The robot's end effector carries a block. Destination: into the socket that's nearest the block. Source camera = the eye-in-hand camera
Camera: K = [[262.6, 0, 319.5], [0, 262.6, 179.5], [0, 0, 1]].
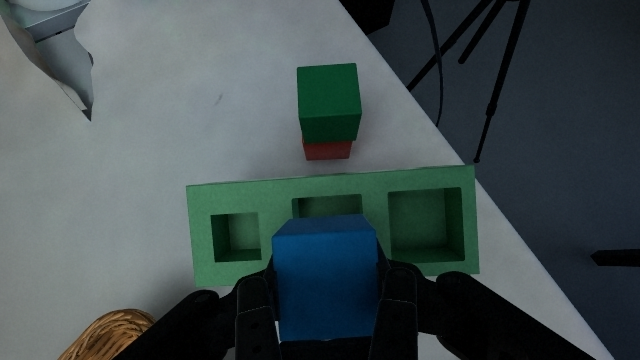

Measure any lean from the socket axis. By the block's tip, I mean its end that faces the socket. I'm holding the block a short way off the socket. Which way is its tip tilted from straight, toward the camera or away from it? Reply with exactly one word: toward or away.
away

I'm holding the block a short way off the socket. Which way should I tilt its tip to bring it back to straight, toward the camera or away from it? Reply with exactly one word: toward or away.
toward

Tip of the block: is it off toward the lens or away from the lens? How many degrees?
Away from the lens, 2°

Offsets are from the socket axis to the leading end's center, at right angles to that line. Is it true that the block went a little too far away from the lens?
Yes

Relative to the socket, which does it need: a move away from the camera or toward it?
toward

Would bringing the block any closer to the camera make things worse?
No

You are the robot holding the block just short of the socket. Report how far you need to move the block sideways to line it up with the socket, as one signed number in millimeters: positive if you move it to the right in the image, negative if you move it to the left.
-1.3 mm

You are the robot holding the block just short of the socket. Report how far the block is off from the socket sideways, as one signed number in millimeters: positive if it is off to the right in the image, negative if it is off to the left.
+1.3 mm

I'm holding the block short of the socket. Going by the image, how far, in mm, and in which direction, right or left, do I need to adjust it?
1.3 mm, left
